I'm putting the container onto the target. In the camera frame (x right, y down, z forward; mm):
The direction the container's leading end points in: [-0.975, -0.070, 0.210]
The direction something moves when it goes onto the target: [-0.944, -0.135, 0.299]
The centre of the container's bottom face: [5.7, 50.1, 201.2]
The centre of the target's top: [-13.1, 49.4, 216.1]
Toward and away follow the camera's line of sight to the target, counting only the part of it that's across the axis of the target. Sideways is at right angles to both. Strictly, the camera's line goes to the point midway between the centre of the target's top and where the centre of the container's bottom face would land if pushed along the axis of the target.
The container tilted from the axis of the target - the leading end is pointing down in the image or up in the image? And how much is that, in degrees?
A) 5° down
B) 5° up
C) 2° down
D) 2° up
A

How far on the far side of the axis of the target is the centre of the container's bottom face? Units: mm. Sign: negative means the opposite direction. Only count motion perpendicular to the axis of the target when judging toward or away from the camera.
-8.8

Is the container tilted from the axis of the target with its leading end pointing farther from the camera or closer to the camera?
Closer
